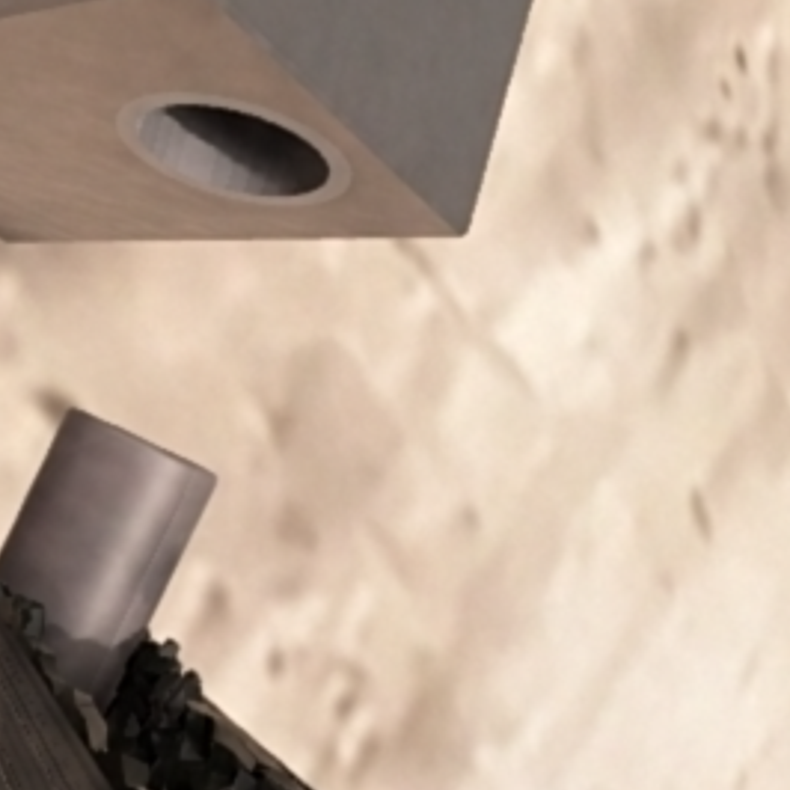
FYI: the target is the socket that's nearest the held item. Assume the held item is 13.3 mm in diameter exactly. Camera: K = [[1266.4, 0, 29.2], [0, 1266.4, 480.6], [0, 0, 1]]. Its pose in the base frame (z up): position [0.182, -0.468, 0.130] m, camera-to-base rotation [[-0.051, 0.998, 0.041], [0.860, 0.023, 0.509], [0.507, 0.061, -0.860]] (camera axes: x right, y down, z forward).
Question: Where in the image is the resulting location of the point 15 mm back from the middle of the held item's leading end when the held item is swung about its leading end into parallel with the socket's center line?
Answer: [90, 620]
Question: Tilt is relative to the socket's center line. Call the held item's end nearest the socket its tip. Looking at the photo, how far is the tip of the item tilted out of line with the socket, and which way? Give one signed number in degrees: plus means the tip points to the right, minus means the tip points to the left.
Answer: 8.9°
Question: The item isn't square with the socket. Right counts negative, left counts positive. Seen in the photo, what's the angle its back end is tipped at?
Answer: 8.9°
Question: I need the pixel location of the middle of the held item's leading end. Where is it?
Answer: [144, 440]
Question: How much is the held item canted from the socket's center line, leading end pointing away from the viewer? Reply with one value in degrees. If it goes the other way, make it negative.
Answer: -8.6
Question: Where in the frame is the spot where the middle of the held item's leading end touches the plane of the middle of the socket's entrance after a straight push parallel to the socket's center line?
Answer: [231, 155]
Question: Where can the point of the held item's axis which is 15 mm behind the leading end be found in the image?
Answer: [63, 608]
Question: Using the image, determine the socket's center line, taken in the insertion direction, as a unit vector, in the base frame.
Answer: [-0.96, 0.29, 0.00]
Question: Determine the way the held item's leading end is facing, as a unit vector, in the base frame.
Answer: [-0.92, 0.32, 0.21]
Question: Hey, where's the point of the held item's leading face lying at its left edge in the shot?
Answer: [69, 404]
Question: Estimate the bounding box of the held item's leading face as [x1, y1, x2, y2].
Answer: [69, 404, 221, 476]
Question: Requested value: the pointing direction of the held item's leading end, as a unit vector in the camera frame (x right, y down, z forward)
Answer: [0.43, -0.90, -0.05]
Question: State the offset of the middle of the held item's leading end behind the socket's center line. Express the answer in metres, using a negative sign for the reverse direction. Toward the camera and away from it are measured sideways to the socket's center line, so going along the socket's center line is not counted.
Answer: 0.000
